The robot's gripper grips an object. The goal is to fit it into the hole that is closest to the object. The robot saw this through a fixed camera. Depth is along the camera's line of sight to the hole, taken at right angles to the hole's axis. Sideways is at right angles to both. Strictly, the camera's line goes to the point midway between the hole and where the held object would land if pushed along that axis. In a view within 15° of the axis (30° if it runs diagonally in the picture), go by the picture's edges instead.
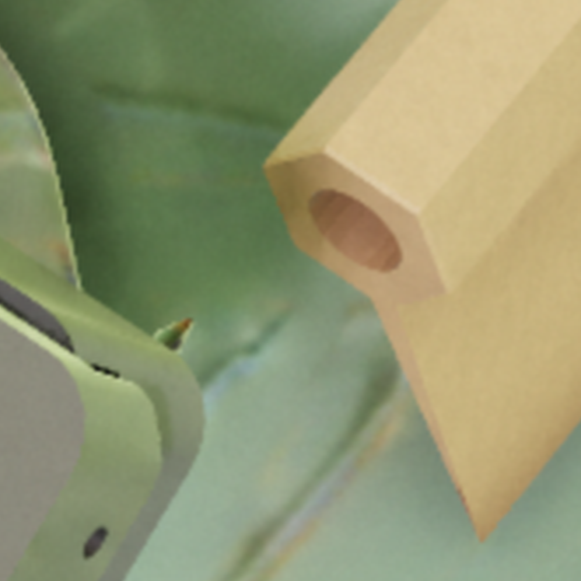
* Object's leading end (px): x=190, y=321
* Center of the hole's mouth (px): x=355, y=230
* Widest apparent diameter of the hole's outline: 112 px
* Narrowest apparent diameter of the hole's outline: 52 px
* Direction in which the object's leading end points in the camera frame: [0.62, -0.61, 0.49]
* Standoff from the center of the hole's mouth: 16.0 mm
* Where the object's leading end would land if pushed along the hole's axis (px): x=304, y=185

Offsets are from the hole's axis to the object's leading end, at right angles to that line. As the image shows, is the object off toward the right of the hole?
No

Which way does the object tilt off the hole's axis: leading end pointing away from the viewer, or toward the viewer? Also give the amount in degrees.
Away, 1.1°

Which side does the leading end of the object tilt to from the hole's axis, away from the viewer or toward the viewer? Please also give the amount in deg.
Away, 1.1°
